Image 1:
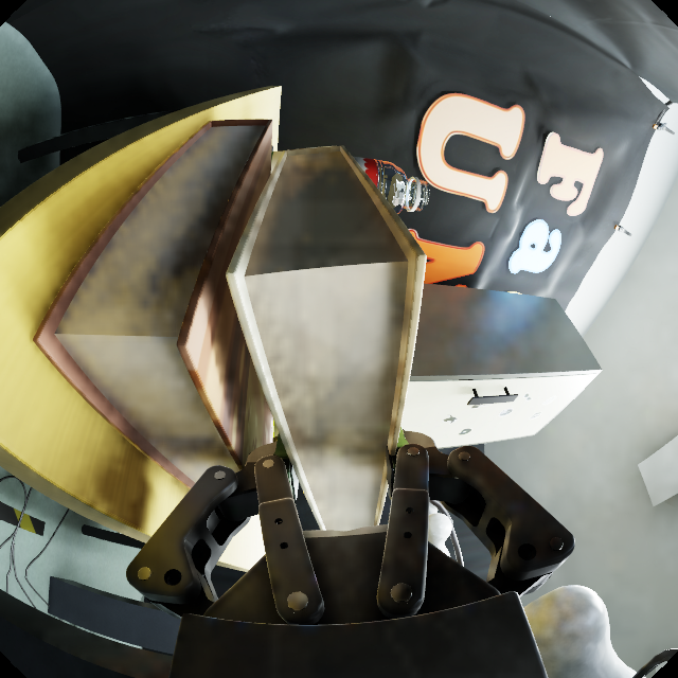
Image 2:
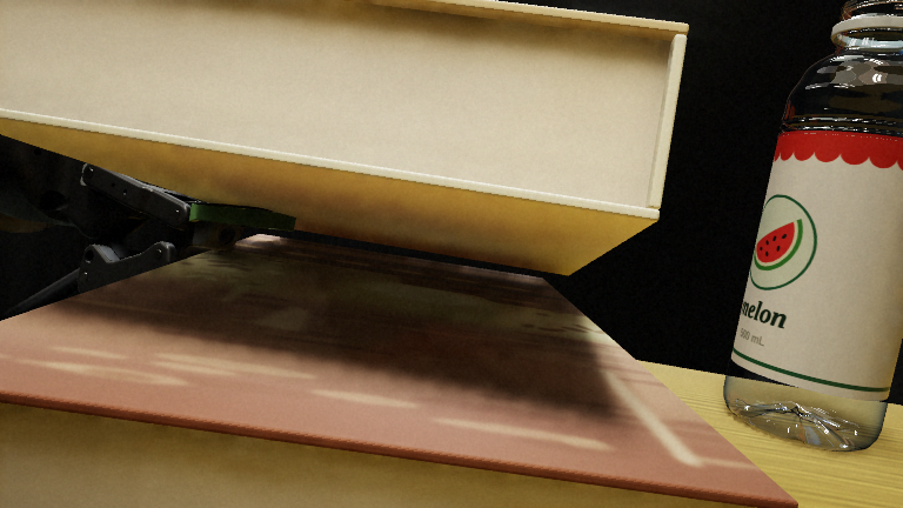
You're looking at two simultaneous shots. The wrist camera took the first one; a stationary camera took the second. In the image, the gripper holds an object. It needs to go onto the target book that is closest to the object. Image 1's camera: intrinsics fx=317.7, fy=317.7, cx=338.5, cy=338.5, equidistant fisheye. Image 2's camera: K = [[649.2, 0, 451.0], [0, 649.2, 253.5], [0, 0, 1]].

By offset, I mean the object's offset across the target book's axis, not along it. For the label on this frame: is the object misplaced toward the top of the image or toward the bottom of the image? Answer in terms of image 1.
Bottom

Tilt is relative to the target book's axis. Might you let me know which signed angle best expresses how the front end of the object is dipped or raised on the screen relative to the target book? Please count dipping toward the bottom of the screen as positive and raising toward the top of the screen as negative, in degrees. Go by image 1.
+6°

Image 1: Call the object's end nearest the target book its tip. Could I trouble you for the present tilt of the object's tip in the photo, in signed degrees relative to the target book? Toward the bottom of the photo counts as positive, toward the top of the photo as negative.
+6°

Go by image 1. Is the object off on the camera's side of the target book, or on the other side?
the camera's side

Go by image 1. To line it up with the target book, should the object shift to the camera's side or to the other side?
the other side

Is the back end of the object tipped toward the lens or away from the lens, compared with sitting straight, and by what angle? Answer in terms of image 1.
Toward the lens, 7°
